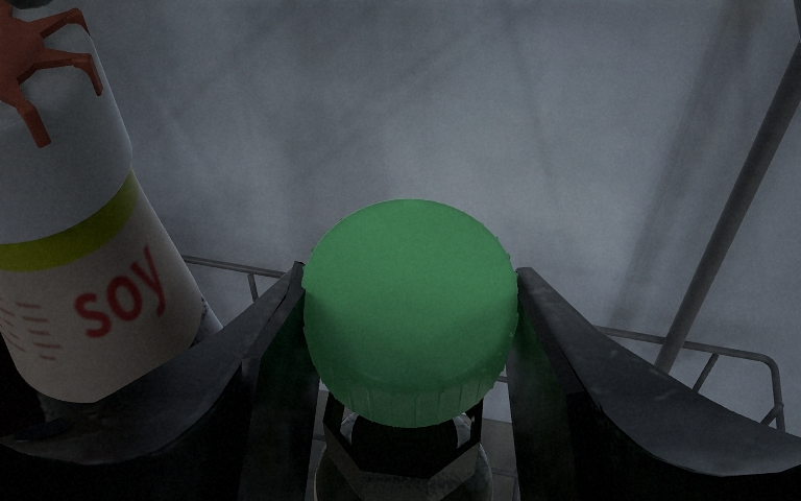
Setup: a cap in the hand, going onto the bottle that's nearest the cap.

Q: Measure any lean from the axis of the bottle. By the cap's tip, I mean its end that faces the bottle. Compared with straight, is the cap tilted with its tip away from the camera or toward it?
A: It's tilted with its tip away from the camera.

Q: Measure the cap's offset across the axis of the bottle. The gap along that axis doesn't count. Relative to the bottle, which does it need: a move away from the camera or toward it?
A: toward

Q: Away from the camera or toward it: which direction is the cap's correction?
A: Toward the camera.

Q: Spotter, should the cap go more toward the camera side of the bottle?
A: Yes
